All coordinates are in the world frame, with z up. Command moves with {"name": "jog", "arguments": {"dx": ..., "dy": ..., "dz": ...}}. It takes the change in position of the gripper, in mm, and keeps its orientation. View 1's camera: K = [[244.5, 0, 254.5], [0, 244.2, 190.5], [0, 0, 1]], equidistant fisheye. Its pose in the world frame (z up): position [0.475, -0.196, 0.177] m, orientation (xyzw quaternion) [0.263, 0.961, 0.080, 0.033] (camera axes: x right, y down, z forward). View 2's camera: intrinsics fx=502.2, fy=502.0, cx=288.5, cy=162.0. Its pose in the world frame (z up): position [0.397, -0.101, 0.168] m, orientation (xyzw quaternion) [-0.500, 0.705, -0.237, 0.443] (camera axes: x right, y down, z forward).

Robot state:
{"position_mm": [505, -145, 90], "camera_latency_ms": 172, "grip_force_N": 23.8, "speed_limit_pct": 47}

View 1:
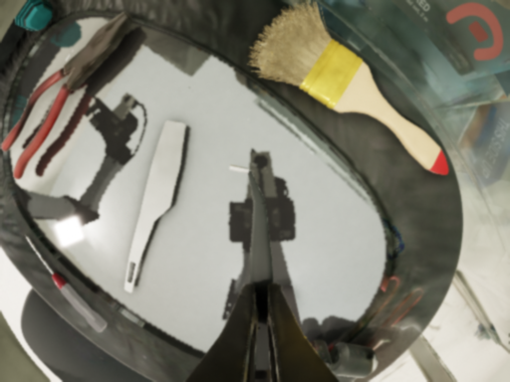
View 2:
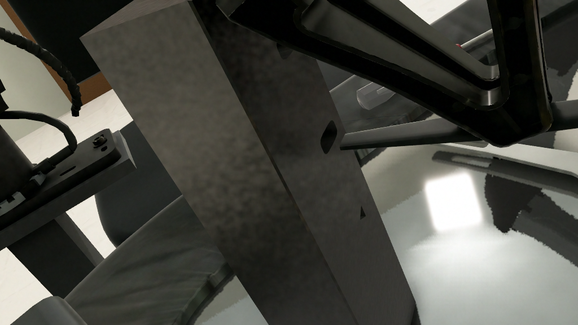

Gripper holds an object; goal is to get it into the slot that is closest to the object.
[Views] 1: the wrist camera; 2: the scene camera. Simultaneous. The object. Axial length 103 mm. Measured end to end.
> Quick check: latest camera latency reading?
172 ms
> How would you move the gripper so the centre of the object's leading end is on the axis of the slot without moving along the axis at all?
{"name": "jog", "arguments": {"dx": 4, "dy": -2, "dz": 0}}
